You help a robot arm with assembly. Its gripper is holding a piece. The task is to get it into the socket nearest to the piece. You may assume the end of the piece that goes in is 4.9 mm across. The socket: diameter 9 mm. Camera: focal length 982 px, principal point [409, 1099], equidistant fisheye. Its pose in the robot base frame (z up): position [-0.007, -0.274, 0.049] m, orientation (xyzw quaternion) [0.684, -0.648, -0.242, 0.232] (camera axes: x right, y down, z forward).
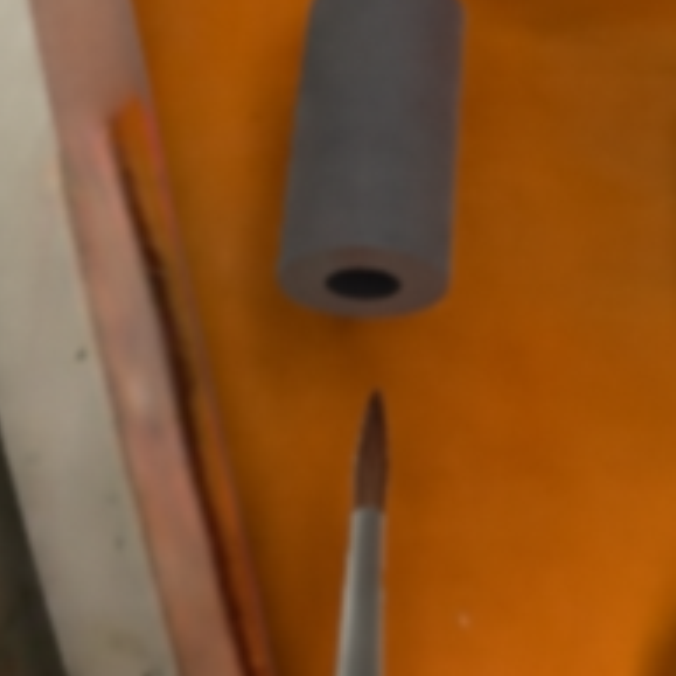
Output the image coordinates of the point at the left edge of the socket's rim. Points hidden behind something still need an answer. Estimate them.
[324, 283]
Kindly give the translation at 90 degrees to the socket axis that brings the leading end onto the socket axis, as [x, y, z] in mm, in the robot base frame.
[1.3, 2.2, 3.6]
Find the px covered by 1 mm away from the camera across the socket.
3.5
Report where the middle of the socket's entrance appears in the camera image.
[362, 284]
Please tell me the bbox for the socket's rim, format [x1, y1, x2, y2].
[324, 267, 401, 299]
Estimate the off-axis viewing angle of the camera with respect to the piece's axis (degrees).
55°
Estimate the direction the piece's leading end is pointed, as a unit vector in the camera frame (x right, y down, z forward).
[0.04, -0.99, -0.11]
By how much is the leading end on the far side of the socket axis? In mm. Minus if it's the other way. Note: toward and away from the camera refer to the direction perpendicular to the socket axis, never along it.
3.6
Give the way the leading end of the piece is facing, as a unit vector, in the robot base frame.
[0.84, 0.01, -0.54]
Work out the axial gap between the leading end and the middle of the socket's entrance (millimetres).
13.2 mm
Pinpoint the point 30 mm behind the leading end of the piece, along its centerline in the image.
[363, 603]
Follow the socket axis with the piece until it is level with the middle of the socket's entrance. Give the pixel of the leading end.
[383, 297]
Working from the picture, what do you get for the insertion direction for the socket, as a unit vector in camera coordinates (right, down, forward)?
[0.05, -0.94, -0.33]
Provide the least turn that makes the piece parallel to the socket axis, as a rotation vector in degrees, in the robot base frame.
[0, -13, -1]
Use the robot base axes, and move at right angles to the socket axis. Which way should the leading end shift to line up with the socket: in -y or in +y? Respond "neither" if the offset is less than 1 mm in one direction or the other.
+y
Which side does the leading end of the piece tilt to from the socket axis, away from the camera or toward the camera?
away
